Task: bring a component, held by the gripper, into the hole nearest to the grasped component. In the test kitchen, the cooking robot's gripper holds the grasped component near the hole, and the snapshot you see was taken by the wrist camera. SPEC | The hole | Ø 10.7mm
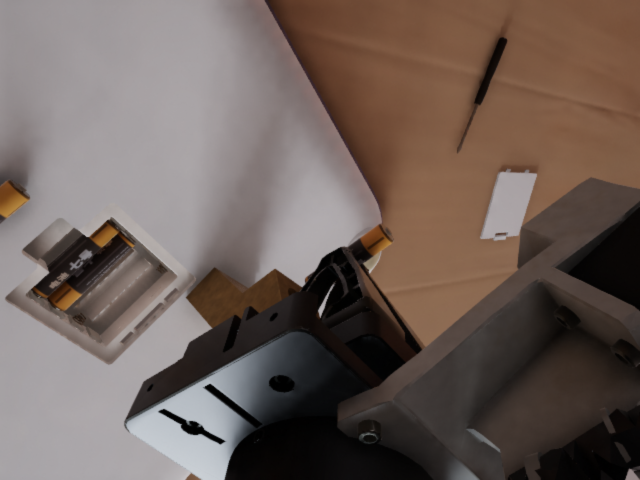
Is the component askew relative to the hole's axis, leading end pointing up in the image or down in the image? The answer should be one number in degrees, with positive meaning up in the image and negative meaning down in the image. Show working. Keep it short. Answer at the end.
Leading end at [311, 287]
30 mm back along its center line: [362, 250]
If it were straight, that would be at [362, 249]
The difference has a component of 0.2 px down in the image
At about 2.27 px/mm, that's 0.2 / 2.27 = 0.1 mm
Its back end leans asin(0.1 / 30) = 0° that way
So: 0

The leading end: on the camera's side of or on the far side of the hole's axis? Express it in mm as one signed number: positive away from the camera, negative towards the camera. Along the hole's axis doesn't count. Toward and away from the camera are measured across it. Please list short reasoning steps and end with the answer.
Leading end at [311, 287], hole at [295, 297]
Gap along the axis ≈ 8.1 mm
Pushed straight in, it lands at [298, 296]
Its miss has a component of 2.5 px away from the camera
Scale that way ≈ 0.85 px/mm
Offset = 2.5 / 0.85 = 2.9 mm
So: 2.9

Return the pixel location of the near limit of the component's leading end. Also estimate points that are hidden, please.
[307, 289]

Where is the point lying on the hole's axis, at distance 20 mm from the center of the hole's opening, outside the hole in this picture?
[329, 273]

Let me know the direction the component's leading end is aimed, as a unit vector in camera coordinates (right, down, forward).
[-0.76, 0.57, 0.30]
